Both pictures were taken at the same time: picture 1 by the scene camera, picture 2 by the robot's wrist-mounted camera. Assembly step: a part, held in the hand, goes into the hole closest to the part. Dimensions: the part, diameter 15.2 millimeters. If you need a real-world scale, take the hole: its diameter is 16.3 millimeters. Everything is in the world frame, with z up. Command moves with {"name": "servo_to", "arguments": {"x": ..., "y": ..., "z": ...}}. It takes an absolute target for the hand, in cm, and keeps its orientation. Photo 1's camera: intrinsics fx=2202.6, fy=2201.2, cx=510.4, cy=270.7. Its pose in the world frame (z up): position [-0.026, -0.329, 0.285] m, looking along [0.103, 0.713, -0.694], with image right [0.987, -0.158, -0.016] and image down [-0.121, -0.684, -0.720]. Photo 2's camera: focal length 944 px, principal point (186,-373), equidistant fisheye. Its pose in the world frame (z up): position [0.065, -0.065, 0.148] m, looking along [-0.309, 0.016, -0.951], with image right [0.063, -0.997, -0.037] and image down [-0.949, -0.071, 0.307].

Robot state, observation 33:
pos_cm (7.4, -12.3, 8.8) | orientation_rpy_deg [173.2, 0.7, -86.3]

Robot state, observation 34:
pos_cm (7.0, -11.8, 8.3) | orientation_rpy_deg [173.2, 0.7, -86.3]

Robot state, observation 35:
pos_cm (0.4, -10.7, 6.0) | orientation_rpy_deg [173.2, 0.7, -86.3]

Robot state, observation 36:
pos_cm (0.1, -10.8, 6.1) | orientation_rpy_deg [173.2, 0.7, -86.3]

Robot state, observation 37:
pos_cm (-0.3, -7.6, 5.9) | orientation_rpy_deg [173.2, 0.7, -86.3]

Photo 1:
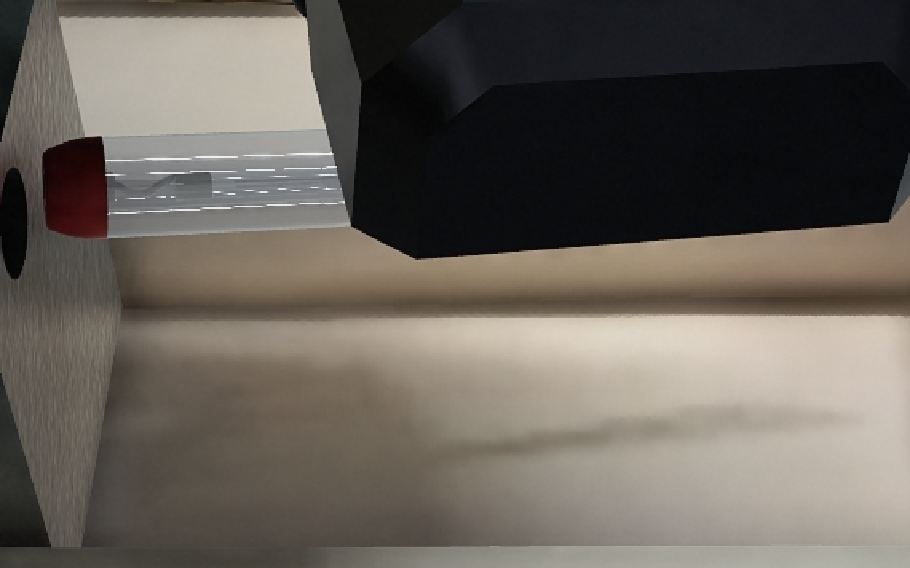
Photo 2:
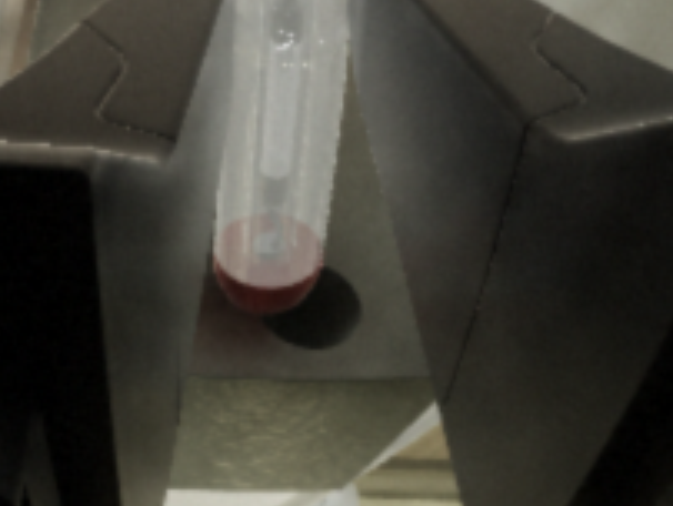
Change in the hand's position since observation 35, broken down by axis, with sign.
(-0.7, 3.1, -0.1)
